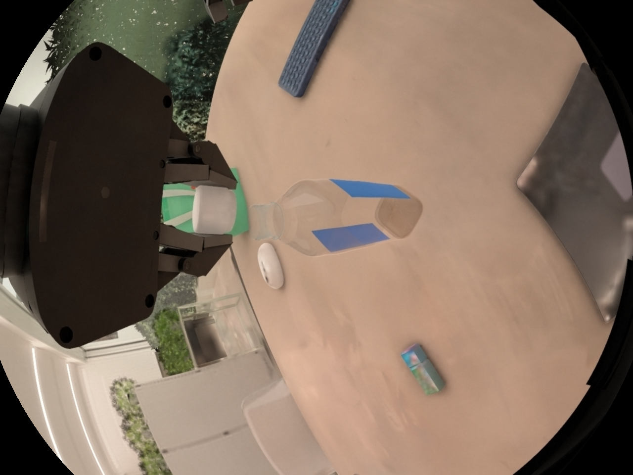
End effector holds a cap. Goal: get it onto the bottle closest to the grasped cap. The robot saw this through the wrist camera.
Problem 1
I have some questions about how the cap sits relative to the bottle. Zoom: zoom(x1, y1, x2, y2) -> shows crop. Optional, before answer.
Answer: zoom(180, 130, 300, 250)
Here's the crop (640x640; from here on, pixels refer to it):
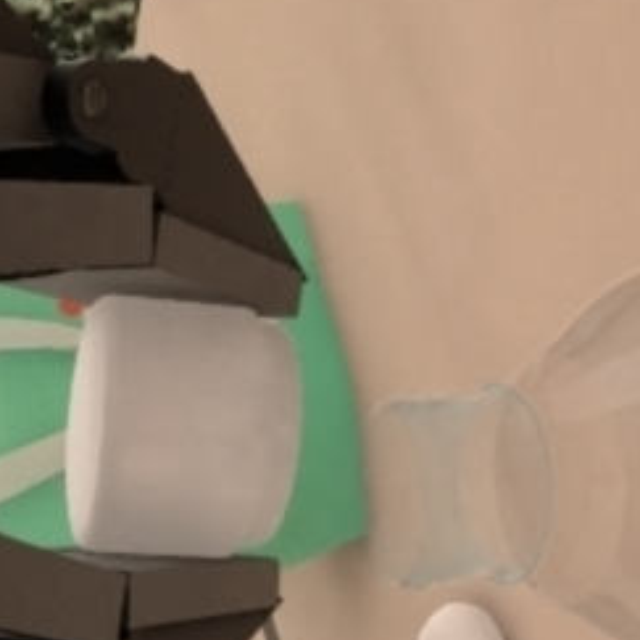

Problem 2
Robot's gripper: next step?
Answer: Tilt the cap's back end 8° down in the image, pivoting on its leading end. Move the cap 9.3 mm down in the image and 0.6 mm farther from the camera. Then guide it straight on.

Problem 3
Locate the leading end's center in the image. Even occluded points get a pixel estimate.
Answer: (266, 434)

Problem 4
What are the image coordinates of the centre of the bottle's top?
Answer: (396, 493)

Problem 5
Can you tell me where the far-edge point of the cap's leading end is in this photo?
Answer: (235, 439)

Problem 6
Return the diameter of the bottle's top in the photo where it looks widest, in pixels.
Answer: 194 px

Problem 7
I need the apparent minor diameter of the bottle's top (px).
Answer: 77 px

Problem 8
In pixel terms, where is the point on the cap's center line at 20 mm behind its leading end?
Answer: (118, 423)

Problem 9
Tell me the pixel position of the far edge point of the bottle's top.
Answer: (360, 494)

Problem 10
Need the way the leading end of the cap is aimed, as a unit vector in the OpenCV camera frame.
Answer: [0.78, 0.03, 0.63]

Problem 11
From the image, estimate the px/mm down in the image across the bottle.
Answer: 7.3

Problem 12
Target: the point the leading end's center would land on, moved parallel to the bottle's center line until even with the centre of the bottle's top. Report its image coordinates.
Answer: (393, 425)

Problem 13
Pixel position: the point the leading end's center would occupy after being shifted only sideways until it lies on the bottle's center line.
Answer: (270, 506)

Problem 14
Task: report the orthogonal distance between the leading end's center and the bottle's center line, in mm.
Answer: 9.3 mm
